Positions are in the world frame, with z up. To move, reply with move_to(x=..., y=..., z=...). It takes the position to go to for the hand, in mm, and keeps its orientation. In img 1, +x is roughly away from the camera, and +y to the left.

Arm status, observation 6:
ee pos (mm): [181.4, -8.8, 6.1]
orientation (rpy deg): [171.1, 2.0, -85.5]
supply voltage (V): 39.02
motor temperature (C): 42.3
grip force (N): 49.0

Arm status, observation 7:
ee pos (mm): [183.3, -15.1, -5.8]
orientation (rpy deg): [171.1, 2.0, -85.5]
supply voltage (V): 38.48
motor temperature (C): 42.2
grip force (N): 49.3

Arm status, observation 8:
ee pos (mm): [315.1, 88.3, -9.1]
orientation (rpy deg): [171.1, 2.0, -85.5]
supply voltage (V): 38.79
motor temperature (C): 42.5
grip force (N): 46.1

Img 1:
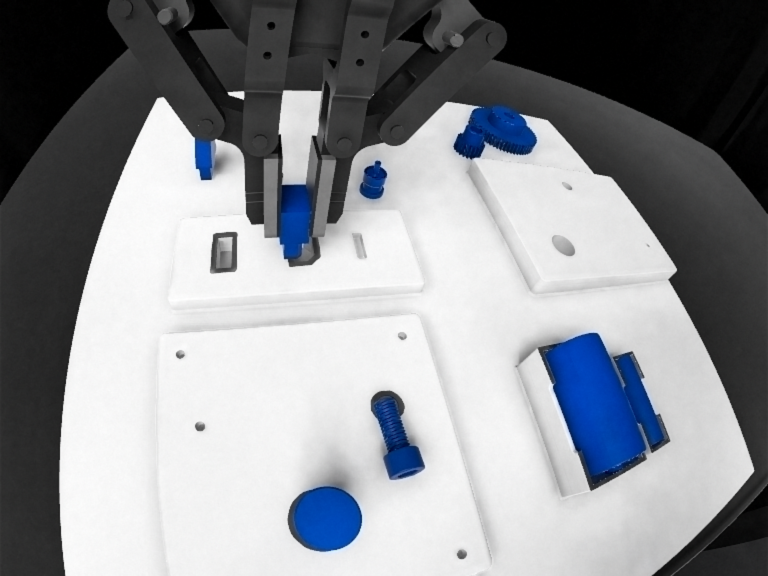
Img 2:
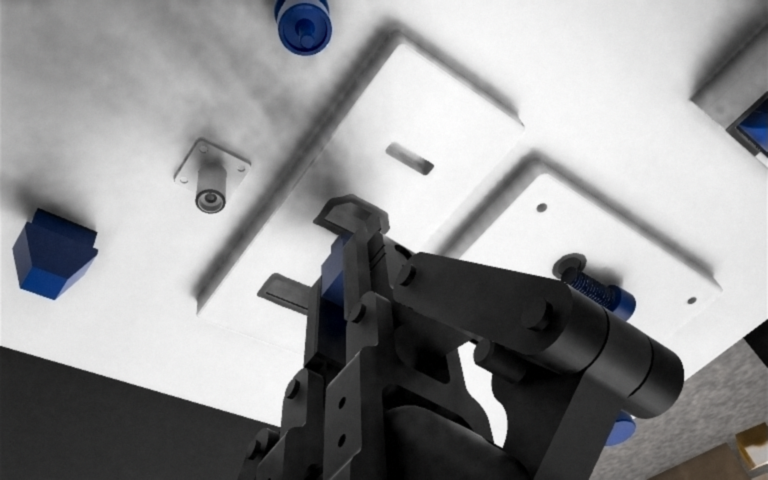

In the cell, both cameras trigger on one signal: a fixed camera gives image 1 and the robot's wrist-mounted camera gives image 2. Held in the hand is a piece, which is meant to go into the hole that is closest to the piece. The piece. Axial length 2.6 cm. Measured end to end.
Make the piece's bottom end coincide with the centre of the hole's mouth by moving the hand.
move_to(x=319.9, y=82.8, z=-14.2)
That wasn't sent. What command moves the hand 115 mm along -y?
move_to(x=315.1, y=-26.7, z=-9.1)
